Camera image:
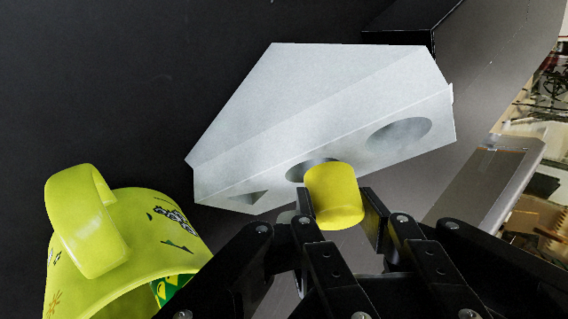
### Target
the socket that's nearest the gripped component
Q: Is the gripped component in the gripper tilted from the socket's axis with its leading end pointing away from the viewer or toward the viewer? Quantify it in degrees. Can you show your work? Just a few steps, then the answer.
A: If it were straight, the gripped component would be seen about 69° from end-on
It's seen about 58° from end-on
Its rear end leans 69 - 58 = 11° toward the viewer, so its leading end points away from the viewer
=> 11 degrees away

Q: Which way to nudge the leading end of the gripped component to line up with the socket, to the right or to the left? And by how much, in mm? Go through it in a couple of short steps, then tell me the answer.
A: Leading end at (328, 176), socket at (313, 171)
Gap along the axis ≈ 4.0 mm
Pushed straight in, it lands at (327, 170)
Its miss has a component of 13.7 px to the right
Scale that way ≈ 1.62 px/mm
Offset = 13.7 / 1.62 = 8.5 mm
=> 8.5 mm left

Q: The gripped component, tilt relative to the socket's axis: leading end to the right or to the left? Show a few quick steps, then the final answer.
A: Leading end at (328, 176)
20 mm back along its center line: (334, 205)
If it were straight, that would be at (337, 207)
The difference has a component of 2.1 px to the left
At about 1.74 px/mm, that's 2.1 / 1.74 = 1.2 mm
Its rear end leans asin(1.2 / 20) = 3° that way, so its leading end points to the right
=> right

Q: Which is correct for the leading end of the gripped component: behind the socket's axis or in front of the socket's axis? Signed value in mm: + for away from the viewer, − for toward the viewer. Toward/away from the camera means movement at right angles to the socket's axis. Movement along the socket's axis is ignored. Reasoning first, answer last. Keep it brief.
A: Leading end at (328, 176), socket at (313, 171)
Gap along the axis ≈ 4.0 mm
Pushed straight in, it lands at (327, 170)
Its miss has a component of 2.4 px away from the viewer
Scale that way ≈ 0.61 px/mm
Offset = 2.4 / 0.61 = 3.9 mm
=> +3.9
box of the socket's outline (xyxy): [284, 157, 341, 182]
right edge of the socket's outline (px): (341, 164)
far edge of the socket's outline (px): (316, 180)
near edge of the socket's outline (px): (309, 159)
